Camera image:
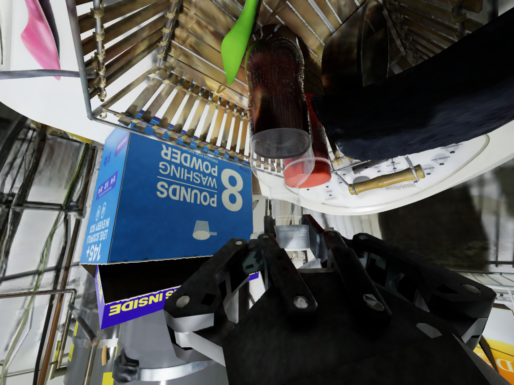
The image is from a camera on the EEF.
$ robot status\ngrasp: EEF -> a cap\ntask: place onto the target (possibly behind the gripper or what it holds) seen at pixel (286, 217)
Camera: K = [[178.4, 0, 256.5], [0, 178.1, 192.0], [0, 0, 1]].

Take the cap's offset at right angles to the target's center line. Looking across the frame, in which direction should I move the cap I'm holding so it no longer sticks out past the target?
To the left.
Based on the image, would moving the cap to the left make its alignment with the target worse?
No
